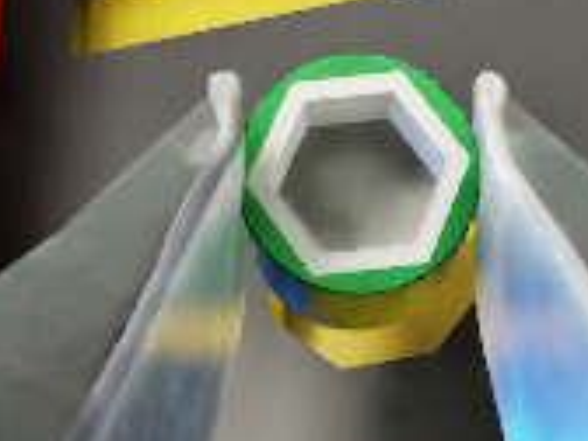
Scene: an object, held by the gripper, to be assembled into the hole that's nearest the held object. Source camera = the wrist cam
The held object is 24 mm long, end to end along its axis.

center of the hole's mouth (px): (374, 258)
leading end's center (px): (354, 224)
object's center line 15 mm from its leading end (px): (356, 193)
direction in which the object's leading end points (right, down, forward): [0.00, 0.37, 0.93]
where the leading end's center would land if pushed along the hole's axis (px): (369, 262)
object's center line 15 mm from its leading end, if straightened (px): (323, 147)
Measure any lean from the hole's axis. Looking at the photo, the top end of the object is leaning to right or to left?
right
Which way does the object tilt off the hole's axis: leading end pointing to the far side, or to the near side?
far side
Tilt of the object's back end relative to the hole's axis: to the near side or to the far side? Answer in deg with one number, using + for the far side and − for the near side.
-22
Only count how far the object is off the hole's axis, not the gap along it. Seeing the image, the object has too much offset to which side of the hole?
The left
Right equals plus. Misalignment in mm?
-1 mm
